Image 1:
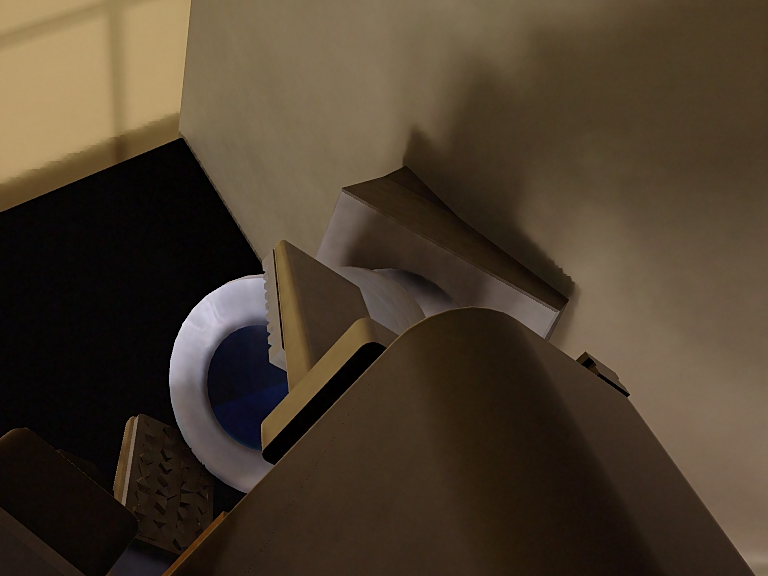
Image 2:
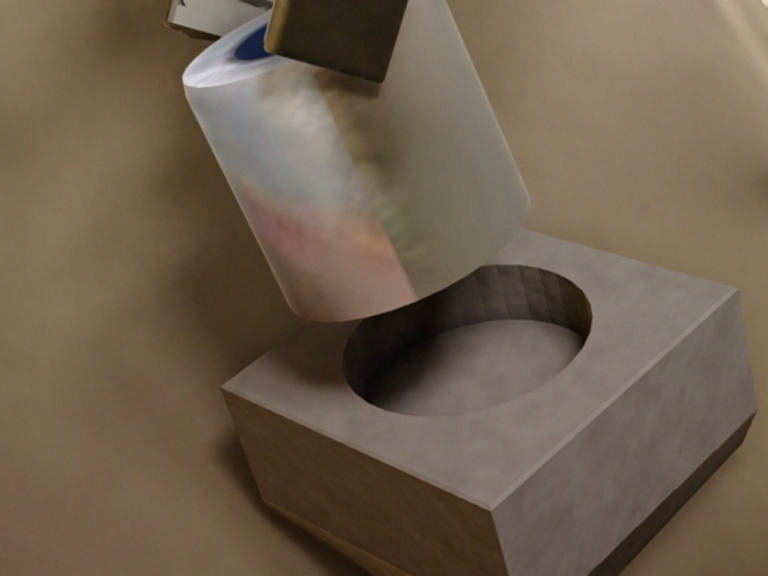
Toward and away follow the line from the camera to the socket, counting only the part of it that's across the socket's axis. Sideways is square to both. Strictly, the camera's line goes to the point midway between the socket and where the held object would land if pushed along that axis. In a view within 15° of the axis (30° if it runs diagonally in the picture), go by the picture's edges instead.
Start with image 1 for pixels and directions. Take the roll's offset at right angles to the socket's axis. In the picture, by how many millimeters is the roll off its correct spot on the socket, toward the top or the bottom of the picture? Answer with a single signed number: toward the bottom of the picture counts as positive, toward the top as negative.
-7.0 mm

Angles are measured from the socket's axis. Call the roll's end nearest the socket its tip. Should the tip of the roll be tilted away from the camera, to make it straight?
No

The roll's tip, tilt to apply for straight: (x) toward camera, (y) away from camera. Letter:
x

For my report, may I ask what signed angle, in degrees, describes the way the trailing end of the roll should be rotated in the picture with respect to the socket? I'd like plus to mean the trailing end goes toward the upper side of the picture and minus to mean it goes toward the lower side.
-6°

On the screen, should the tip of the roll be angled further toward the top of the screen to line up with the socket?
Yes
